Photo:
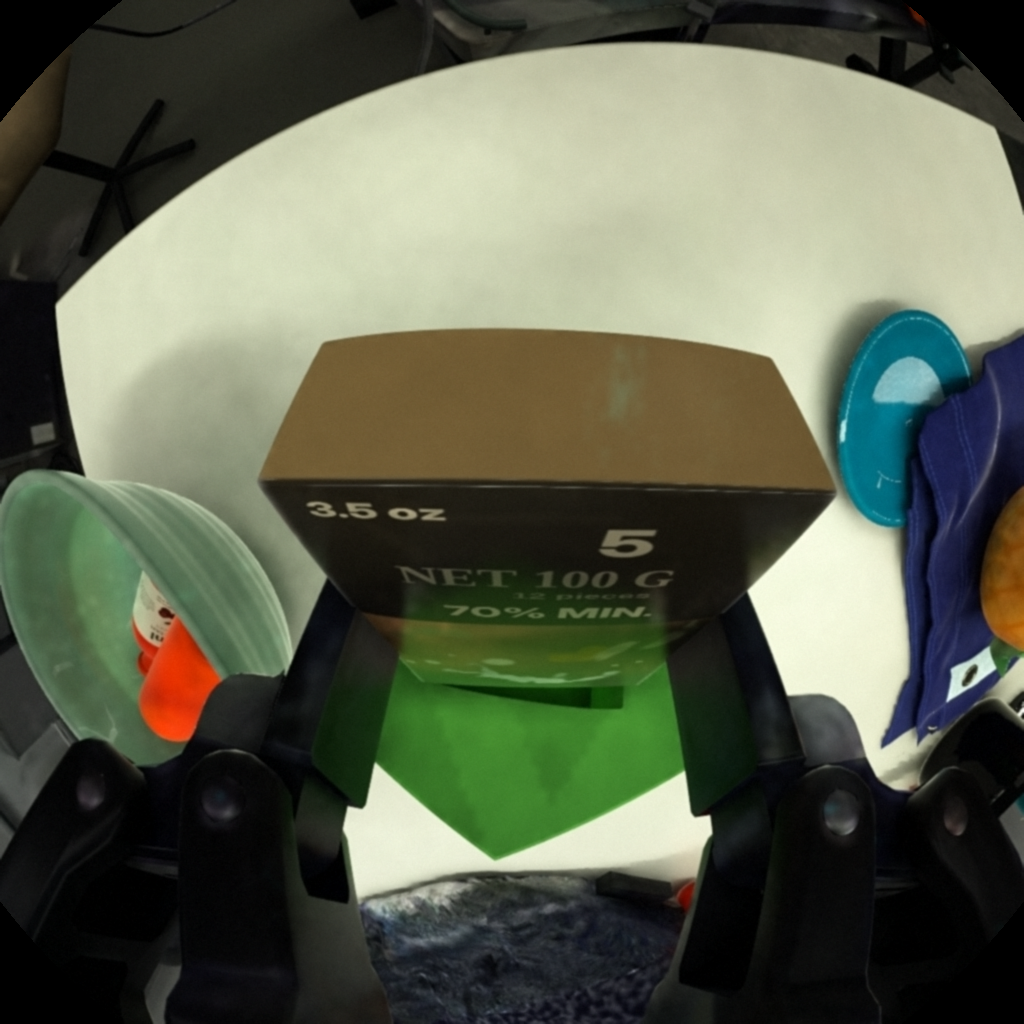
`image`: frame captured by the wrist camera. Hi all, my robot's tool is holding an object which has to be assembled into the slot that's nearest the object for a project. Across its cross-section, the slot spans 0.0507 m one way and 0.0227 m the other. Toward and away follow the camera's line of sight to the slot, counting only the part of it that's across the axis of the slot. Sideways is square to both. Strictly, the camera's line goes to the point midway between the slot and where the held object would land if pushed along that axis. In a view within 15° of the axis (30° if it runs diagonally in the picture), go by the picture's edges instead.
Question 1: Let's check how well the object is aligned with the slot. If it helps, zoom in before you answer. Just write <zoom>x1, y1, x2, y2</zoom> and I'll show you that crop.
<zoom>200, 240, 790, 830</zoom>
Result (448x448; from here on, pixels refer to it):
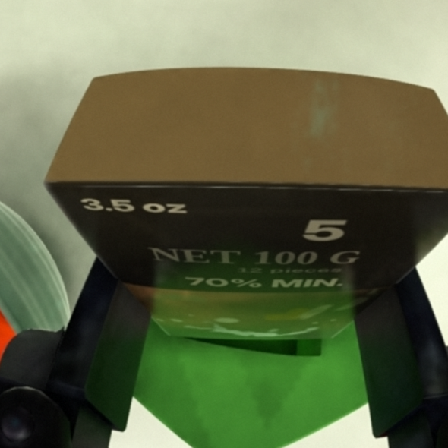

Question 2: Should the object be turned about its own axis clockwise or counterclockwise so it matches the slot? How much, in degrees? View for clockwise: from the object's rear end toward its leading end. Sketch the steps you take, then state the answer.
Across its leading end, its midline runs from (171, 304) to (331, 306)
Matched to the slot, that would run from (172, 295) to (331, 316)
So it's rolled about 7° counterclockwise
=> clockwise, 7°

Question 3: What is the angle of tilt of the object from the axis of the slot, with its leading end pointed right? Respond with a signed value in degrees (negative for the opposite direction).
+5

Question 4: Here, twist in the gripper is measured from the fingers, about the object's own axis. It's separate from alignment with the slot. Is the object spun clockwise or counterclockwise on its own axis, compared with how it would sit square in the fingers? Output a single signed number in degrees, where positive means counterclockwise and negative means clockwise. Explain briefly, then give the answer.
Across its leading end, its midline runs from (171, 304) to (331, 306)
Square in the fingers, that would run from (171, 302) to (331, 308)
So it's rolled about 1° counterclockwise
=> +1

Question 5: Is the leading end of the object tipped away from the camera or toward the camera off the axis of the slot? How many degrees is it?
away, 8°

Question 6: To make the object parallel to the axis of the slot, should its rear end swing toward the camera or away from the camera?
away

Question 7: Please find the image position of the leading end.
(251, 307)

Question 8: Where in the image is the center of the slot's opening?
(247, 316)

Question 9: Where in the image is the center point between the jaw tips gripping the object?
(257, 250)

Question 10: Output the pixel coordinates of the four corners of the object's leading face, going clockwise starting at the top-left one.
(174, 273), (328, 276), (333, 338), (168, 336)

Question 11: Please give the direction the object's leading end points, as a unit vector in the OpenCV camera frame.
[0.01, 0.55, 0.84]

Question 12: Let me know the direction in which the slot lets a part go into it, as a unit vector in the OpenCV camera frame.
[-0.12, 0.61, 0.78]

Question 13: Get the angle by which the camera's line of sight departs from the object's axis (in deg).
16°

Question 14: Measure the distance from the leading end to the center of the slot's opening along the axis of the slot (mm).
8.2 mm

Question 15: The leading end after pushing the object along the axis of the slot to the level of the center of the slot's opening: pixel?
(247, 316)

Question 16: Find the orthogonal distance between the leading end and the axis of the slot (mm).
0.1 mm
